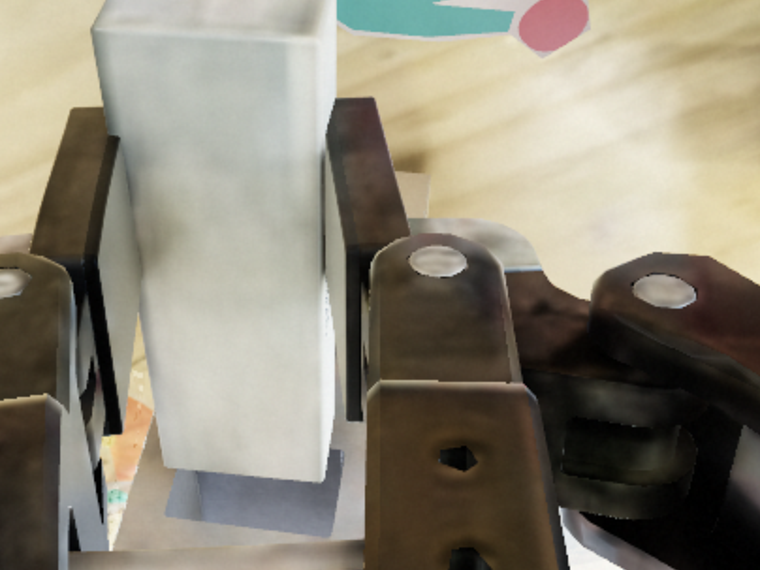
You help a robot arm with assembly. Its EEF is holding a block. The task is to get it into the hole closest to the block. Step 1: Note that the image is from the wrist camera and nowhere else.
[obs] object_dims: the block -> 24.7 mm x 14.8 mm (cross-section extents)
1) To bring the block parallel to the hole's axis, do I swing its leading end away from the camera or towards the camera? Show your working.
Leading end at (251, 438)
50 mm back along its center line: (231, 184)
If it were straight, that would be at (226, 204)
The difference has a component of 20.7 px away from the camera
At about 5.54 px/mm, that's 20.7 / 5.54 = 3.7 mm
Its rear end leans asin(3.7 / 50) = 4° that way, so its leading end points towards the camera
Answer: Away

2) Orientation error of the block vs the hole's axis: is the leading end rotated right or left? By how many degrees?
1 deg left

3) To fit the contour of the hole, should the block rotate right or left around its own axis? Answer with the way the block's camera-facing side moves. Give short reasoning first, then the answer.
Across its leading end, its midline runs from (173, 431) to (329, 446)
Matched to the hole, that would run from (174, 429) to (329, 448)
So it's rolled about 2° right
Answer: Left

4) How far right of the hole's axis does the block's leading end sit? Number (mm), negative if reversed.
-0.1

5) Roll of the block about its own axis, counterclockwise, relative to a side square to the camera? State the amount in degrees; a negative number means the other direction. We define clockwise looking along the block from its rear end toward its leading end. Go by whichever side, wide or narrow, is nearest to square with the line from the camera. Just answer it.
-13

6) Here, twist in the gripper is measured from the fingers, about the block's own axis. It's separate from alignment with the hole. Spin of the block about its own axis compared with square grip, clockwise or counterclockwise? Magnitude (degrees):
11 deg clockwise

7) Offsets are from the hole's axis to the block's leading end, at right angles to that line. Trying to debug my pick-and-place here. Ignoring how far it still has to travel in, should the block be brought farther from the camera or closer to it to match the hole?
Closer

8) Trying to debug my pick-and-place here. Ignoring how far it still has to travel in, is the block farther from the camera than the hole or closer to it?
Farther

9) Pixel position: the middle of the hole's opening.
(256, 482)

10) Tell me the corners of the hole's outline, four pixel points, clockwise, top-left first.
(187, 431), (345, 450), (331, 538), (163, 516)

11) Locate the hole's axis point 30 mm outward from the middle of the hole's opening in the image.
(243, 361)

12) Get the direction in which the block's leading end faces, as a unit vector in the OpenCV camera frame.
[0.01, 0.71, 0.71]

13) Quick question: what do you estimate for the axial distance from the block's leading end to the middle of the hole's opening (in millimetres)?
3.1

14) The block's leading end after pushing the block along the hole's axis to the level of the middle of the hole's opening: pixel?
(252, 449)
